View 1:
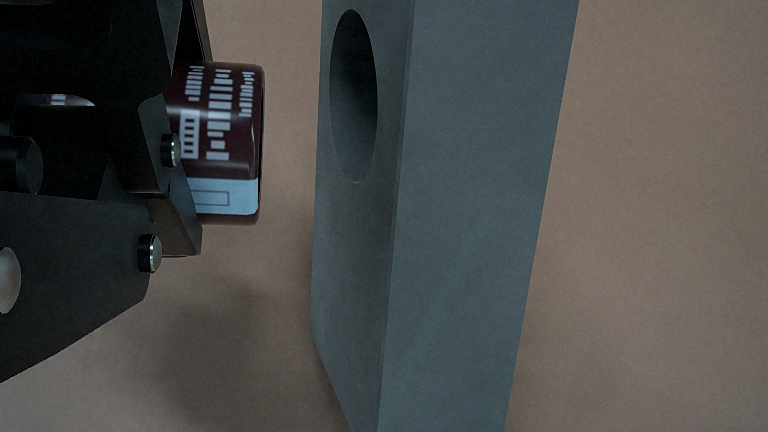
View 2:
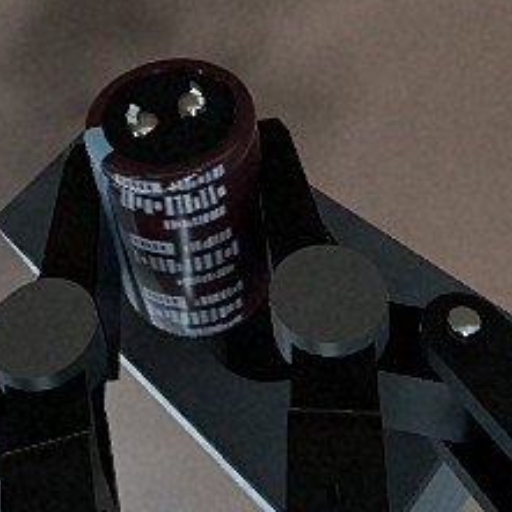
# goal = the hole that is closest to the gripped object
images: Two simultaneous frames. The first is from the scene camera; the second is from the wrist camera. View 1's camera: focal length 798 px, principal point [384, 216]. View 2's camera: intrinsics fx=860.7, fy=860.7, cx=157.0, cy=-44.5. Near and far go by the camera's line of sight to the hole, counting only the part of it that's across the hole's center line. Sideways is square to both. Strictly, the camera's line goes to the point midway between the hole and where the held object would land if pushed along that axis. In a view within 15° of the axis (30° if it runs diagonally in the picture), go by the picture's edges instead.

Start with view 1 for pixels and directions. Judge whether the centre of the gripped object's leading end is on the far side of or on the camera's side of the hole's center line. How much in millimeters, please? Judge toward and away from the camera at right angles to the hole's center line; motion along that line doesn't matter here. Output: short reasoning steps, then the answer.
View 1: leading end at [261, 146], hole at [350, 97]
View 2: leading end at [198, 270], hole at [272, 298]
Let g be the gap along the axis, d the offset away from view 1's camera, and s the offset downward in view 1
s ≈ 9.2 mm
In view 1 it looks 17.9 mm out along the axis: 0.96 g + 0.28 d - 0.01 s = 17.9
In view 2 it looks -11.3 mm across the axis (right is positive): 0.73 d - 0.68 s = -11.3
Solving: g = 20.8 mm, d = -6.9 mm
So: 6.9 mm to the camera's side

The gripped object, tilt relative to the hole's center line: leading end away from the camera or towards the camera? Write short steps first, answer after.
Leading end at [261, 146]
10 mm back along its center line: [209, 143]
If it were straight, that would be at [209, 148]
The difference has a component of 1.1 px away from the camera
At about 0.58 px/mm, that's 1.1 / 0.58 = 1.9 mm
Its back end leans asin(1.9 / 10) = 11° that way, so its leading end points towards the camera
So: Towards

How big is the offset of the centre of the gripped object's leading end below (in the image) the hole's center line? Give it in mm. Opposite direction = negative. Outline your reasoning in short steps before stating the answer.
Leading end at [261, 146], hole at [350, 97]
Gap along the axis ≈ 20.7 mm
Pushed straight in, it lands at [362, 142]
Its miss has a component of 44.6 px down in the image
Scale that way ≈ 4.83 px/mm
Offset = 44.6 / 4.83 = 9.2 mm
So: 9.2

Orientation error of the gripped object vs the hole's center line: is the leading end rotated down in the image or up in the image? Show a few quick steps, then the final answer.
Leading end at [261, 146]
10 mm back along its center line: [209, 143]
If it were straight, that would be at [209, 148]
The difference has a component of 4.7 px up in the image
At about 5.17 px/mm, that's 4.7 / 5.17 = 0.9 mm
Its back end leans asin(0.9 / 10) = 5° that way, so its leading end points down in the image
So: Down

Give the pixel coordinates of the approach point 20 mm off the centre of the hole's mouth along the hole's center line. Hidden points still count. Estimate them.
[256, 100]

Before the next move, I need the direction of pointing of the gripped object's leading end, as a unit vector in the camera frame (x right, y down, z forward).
[0.99, 0.04, 0.13]

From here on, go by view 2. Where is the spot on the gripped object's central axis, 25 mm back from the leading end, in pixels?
[183, 190]

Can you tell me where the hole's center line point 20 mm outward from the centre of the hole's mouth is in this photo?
[250, 254]

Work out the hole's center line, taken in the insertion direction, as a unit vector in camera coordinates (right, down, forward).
[0.32, 0.71, 0.63]

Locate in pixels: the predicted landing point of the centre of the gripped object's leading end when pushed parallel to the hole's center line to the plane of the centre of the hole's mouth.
[224, 314]

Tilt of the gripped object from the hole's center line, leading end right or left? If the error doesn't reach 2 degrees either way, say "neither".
Left
